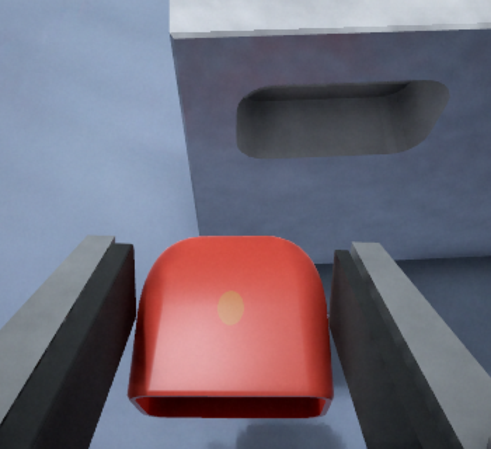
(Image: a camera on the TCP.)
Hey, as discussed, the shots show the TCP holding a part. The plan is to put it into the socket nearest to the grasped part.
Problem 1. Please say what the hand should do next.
Swing the part's rear end 3° right and 7° to the far side, pivoting on its leading end. Roll it 3° clockwise, as seen from its rear end. Shift the part 19 mm right and 6 mm to the near side. Then guide it straight in.

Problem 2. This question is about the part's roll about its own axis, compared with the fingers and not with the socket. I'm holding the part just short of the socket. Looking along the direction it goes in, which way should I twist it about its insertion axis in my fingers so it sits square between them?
Clockwise

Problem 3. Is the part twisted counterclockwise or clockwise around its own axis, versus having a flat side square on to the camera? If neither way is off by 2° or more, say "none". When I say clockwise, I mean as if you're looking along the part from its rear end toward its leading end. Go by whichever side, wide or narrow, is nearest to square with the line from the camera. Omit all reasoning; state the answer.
Counterclockwise
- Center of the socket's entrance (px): (337, 123)
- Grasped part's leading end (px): (234, 247)
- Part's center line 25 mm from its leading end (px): (231, 404)
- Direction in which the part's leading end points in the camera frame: [0.01, -0.87, 0.50]
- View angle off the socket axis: 57°
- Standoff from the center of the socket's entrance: 18 mm
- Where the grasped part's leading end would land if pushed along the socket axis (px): (230, 154)
